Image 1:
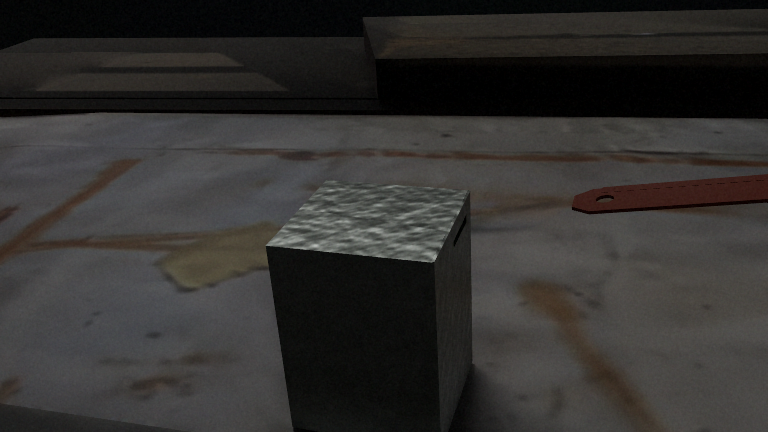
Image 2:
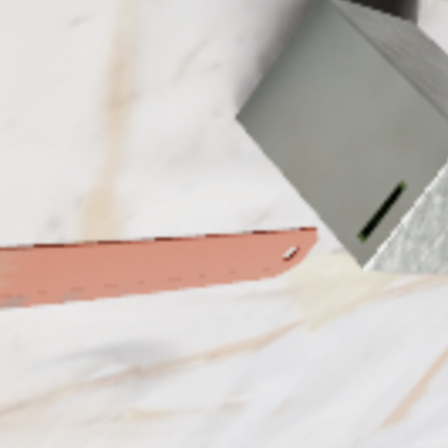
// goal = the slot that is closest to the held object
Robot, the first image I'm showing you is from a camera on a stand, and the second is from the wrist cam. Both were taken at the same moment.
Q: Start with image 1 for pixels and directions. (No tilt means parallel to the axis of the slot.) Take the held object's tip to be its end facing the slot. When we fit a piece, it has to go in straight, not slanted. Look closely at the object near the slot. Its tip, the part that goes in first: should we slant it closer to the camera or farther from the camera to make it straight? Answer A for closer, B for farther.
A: A
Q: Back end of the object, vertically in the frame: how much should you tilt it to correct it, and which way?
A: 8°, down
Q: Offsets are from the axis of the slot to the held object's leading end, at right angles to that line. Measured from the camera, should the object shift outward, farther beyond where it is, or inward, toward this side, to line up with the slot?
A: Inward
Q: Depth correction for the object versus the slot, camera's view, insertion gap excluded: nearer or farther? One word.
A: nearer
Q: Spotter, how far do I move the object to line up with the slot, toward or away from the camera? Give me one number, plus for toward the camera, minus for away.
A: +2.8 mm
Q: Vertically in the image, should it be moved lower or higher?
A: Lower
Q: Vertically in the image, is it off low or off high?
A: High
